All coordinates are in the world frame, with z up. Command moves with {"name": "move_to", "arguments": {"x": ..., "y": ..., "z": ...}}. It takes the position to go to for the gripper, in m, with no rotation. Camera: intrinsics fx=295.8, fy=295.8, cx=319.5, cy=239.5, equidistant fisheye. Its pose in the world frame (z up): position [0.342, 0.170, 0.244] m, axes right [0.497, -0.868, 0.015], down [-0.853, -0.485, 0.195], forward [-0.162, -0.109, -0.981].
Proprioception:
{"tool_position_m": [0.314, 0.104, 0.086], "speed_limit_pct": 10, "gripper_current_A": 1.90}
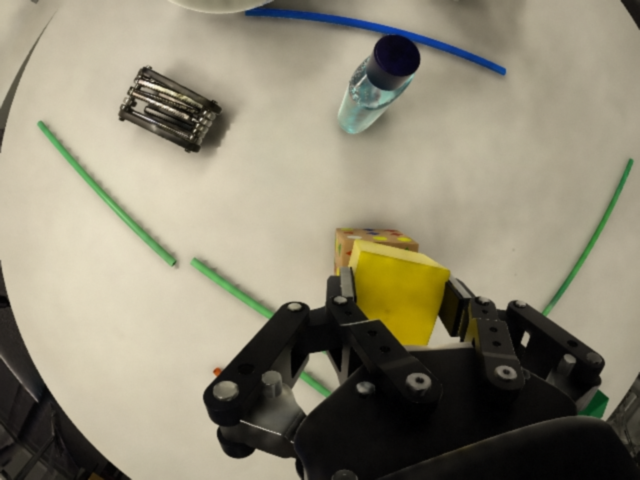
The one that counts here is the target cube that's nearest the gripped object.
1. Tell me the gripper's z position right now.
0.086
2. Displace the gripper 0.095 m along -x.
{"name": "move_to", "arguments": {"x": 0.219, "y": 0.104, "z": 0.086}}
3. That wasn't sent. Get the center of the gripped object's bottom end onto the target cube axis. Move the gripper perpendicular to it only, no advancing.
{"name": "move_to", "arguments": {"x": 0.313, "y": 0.105, "z": 0.086}}
